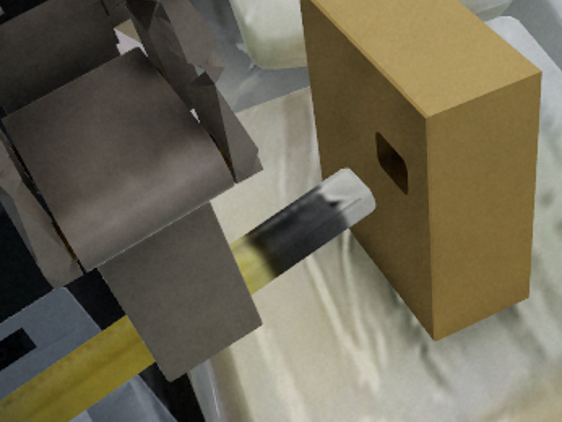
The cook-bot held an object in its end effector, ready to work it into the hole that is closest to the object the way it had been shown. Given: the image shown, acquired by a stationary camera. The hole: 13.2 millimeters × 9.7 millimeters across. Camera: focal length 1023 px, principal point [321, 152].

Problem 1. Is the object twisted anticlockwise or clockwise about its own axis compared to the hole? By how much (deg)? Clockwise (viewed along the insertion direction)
1 degree clockwise

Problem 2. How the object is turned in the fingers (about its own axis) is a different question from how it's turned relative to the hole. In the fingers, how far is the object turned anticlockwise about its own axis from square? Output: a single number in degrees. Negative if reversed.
0

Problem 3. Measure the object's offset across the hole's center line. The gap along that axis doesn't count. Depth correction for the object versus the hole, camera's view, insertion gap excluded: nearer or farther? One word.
farther

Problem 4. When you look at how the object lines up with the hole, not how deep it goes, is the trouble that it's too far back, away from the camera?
No

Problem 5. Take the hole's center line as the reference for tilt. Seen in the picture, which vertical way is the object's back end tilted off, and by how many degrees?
Down, 12°

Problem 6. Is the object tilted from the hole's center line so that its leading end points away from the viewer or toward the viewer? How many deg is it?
7 degrees toward

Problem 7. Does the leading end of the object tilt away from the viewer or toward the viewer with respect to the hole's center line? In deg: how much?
7 degrees toward

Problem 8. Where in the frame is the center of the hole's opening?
[391, 163]

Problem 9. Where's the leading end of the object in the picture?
[363, 185]

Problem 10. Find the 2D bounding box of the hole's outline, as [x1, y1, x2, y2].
[375, 127, 408, 199]

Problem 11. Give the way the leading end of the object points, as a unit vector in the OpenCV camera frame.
[0.82, -0.55, 0.16]

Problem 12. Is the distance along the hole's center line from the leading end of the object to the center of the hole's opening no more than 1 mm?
no

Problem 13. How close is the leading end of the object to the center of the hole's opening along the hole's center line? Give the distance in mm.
8 mm

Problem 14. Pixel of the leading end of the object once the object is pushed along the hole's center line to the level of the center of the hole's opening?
[400, 170]
